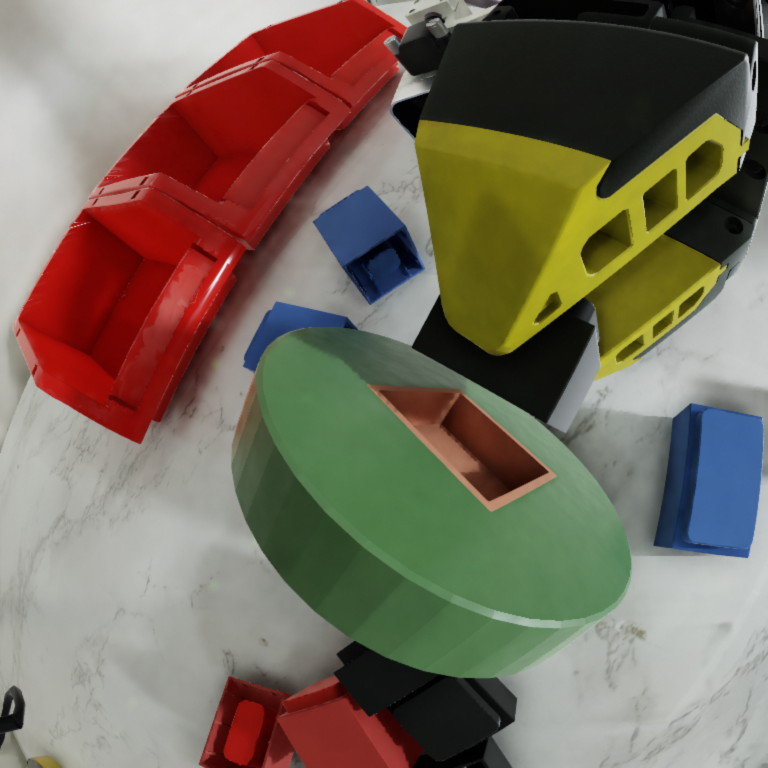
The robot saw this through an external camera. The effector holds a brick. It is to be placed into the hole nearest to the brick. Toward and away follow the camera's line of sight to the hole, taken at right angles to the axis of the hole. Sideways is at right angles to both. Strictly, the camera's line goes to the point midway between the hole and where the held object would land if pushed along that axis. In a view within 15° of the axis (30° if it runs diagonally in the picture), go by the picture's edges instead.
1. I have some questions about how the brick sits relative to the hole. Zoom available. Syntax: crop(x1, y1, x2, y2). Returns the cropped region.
crop(260, 260, 630, 630)
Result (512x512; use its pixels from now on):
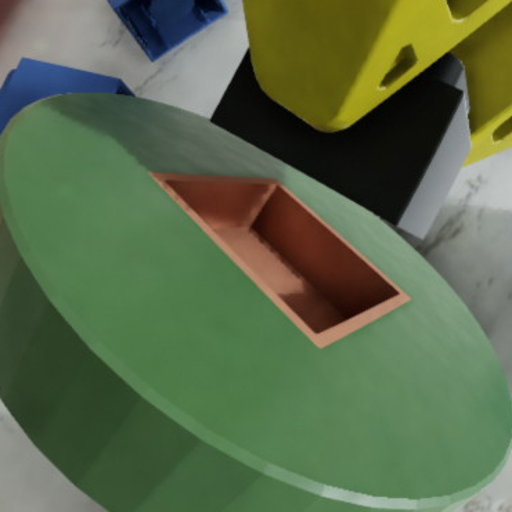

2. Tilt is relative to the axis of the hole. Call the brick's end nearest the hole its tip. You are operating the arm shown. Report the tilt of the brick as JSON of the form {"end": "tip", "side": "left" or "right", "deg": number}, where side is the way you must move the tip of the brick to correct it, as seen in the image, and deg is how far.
{"end": "tip", "side": "left", "deg": 4}

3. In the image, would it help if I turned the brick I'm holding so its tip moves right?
No

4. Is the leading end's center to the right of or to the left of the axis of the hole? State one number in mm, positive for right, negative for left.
-0.4

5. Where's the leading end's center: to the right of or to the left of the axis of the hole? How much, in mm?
0.4 mm left

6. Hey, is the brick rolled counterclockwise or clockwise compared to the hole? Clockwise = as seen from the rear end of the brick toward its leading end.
counterclockwise

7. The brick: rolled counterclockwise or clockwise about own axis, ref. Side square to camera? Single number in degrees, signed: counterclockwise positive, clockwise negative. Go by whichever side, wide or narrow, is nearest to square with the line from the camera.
-19

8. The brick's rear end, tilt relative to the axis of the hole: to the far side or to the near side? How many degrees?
14° to the far side

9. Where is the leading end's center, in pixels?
(327, 186)

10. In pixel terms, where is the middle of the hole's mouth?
(292, 242)

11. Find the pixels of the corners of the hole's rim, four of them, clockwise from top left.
(163, 180), (277, 184), (400, 293), (316, 334)

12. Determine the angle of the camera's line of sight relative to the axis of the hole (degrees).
69

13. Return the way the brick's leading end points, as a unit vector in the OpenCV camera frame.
[-0.47, 0.88, 0.12]

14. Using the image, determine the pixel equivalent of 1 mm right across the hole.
6.0

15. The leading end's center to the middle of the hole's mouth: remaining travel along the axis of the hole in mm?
11.2 mm

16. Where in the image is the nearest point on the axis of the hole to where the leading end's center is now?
(329, 188)

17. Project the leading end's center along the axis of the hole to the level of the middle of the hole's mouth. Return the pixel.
(291, 240)

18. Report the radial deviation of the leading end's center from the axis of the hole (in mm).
0.4
